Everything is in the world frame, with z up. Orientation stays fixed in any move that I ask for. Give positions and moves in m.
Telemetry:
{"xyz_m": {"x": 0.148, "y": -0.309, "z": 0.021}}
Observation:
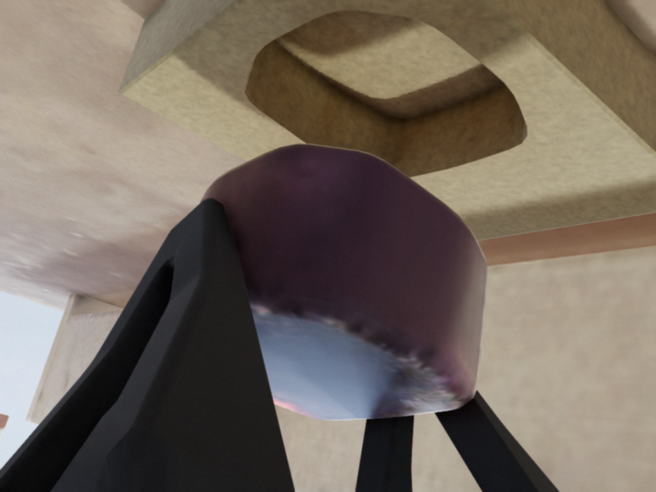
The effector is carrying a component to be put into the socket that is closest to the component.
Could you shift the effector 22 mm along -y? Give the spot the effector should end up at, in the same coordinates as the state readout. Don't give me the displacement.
{"x": 0.148, "y": -0.331, "z": 0.021}
